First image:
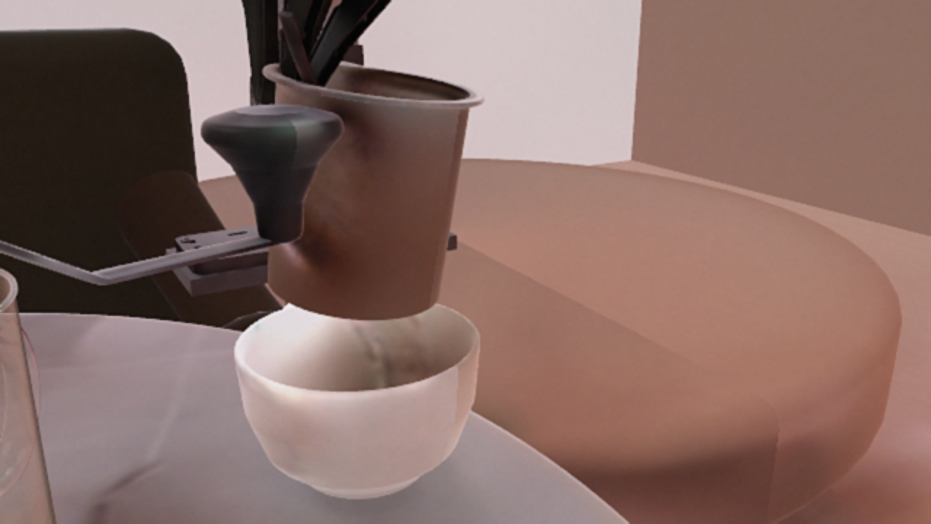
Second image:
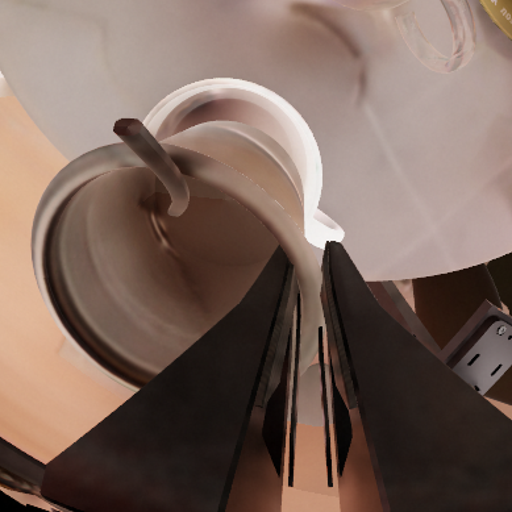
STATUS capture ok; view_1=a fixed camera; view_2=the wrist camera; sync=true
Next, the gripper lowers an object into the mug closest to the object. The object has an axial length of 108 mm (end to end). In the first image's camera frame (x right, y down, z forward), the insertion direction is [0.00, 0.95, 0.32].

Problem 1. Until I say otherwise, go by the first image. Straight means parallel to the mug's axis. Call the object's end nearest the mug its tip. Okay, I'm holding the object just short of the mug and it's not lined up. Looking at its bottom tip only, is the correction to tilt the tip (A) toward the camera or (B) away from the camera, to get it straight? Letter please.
A

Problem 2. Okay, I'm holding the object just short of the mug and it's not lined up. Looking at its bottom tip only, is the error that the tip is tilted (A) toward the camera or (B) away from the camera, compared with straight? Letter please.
B

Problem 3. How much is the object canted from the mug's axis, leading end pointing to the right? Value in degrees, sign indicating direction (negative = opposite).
-8

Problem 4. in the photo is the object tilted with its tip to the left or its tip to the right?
left

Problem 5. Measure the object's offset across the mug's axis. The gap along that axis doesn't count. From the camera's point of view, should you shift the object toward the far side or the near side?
The near side
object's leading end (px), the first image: (354, 285)
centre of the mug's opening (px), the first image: (359, 337)
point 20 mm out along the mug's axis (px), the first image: (357, 292)
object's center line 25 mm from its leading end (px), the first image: (360, 228)
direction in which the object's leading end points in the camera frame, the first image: [-0.14, 0.93, 0.33]
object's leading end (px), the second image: (226, 198)
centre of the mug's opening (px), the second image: (223, 179)
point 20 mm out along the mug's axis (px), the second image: (219, 190)
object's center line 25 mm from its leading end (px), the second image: (213, 219)
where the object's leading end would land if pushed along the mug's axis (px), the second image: (229, 185)
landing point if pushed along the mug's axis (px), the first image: (356, 333)
